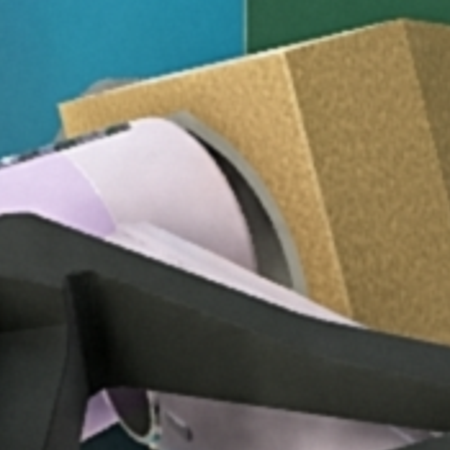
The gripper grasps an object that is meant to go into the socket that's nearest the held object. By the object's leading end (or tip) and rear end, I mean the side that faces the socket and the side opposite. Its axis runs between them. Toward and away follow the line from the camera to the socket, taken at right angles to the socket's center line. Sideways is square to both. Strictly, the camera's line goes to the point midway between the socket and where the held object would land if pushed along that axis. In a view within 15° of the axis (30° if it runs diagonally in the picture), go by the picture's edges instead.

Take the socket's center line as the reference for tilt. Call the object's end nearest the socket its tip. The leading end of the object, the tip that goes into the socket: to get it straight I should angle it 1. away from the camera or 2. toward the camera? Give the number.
1
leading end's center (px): (183, 235)
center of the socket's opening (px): (204, 260)
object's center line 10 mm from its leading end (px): (150, 249)
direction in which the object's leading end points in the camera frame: [0.78, -0.22, 0.58]
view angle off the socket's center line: 59.5°
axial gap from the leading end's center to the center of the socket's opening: 4.4 mm
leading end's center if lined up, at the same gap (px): (190, 267)
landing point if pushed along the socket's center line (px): (197, 229)
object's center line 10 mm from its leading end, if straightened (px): (151, 249)
